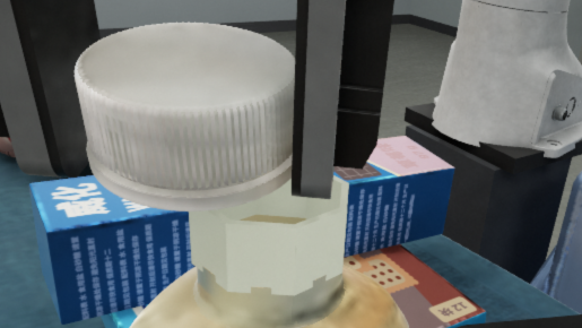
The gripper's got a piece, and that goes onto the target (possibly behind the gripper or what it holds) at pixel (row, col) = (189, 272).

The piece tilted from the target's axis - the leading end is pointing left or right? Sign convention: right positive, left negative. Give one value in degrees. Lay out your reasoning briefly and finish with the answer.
Leading end at (202, 150)
10 mm back along its center line: (197, 102)
If it were straight, that would be at (199, 98)
The difference has a component of 2.0 px left
At about 6.05 px/mm, that's 2.0 / 6.05 = 0.3 mm
Its rear end leans asin(0.3 / 10) = 2° that way, so its leading end points right
Final answer: +2
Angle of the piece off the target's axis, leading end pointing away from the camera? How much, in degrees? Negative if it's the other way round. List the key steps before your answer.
If it were straight, the piece would be seen about 67° from end-on
It's seen about 58° from end-on
Its rear end leans 67 - 58 = 9° toward the camera, so its leading end points away from the camera
Final answer: +9
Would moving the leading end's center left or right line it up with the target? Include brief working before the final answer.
Leading end at (202, 150), target at (272, 189)
Gap along the axis ≈ 7.4 mm
Pushed straight on, it lands at (203, 186)
Its miss has a component of 68.4 px left
Scale that way ≈ 5.42 px/mm
Offset = 68.4 / 5.42 = 12.6 mm
Final answer: right
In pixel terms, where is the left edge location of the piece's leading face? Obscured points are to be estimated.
(91, 152)
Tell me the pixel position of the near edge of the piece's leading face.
(199, 212)
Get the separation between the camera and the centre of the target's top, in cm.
12.0 cm
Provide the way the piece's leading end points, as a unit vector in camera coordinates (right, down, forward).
[-0.14, 0.78, 0.60]
